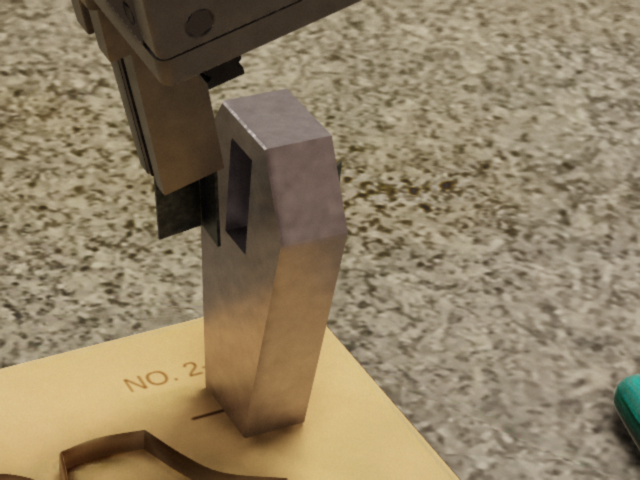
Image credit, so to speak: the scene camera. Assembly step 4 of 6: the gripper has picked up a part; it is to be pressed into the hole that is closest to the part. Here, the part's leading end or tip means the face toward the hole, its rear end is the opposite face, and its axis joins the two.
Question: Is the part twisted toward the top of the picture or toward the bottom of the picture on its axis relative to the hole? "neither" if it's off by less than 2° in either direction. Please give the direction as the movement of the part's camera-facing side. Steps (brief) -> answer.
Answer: Across its leading end, its midline runs from (208, 154) to (212, 233)
Matched to the hole, that would run from (205, 151) to (214, 236)
So it's rolled about 6° toward the bottom of the picture
Answer: Down

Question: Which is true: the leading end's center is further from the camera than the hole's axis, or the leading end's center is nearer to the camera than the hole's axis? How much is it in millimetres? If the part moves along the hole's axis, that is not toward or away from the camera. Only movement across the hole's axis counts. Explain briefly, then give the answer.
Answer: Leading end at (210, 195), hole at (238, 196)
Gap along the axis ≈ 7.5 mm
Pushed straight in, it lands at (239, 188)
Its miss has a component of 2.5 px nearer to the camera
Scale that way ≈ 1.67 px/mm
Offset = 2.5 / 1.67 = 1.5 mm
Answer: 1.5 mm nearer

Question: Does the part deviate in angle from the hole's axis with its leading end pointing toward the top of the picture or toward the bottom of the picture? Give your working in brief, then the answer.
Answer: Leading end at (210, 195)
10 mm back along its center line: (171, 208)
If it were straight, that would be at (171, 203)
The difference has a component of 4.8 px toward the bottom of the picture
At about 4.33 px/mm, that's 4.8 / 4.33 = 1.1 mm
Its rear end leans asin(1.1 / 10) = 6° that way, so its leading end points toward the top of the picture
Answer: Up

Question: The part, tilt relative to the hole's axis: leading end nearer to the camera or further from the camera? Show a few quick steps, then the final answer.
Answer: If it were straight, the part would be seen about 68° from end-on
It's seen about 73° from end-on
Its rear end leans 73 - 68 = 5° further from the camera, so its leading end points nearer to the camera
Answer: Nearer
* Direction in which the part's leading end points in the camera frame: [0.89, -0.32, 0.34]
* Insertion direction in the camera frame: [0.88, -0.20, 0.42]
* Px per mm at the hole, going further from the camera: 1.7
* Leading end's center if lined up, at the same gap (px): (209, 202)
